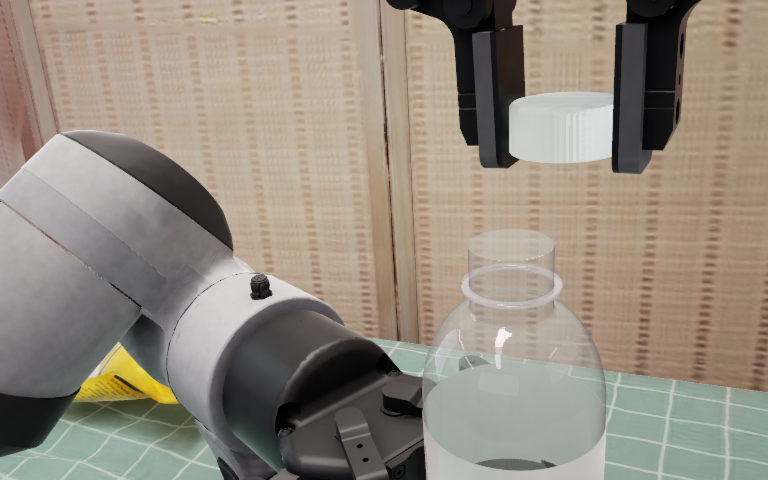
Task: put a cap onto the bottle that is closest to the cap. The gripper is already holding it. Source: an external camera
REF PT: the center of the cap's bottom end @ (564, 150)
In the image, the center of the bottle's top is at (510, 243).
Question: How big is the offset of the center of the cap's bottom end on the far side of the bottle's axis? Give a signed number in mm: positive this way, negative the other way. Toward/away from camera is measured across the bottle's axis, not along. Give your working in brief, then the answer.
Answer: Lower end at (564, 150), bottle at (510, 243)
Gap along the axis ≈ 30.0 mm
Pushed straight on, it lands at (563, 250)
Its miss has a component of 6.6 px closer to the camera
Scale that way ≈ 1.25 px/mm
Offset = 6.6 / 1.25 = 5.3 mm
=> -5.3
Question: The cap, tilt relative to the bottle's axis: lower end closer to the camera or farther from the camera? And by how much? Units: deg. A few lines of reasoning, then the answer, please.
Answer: If it were straight, the cap would be seen about 76° from end-on
It's seen about 77° from end-on
Its upper end leans 77 - 76 = 1° farther from the camera, so its lower end points closer to the camera
=> closer, 1 degree
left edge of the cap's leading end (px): (508, 151)
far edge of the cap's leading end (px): (562, 138)
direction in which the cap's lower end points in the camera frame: [0.08, 0.94, 0.34]
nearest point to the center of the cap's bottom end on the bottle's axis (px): (509, 146)
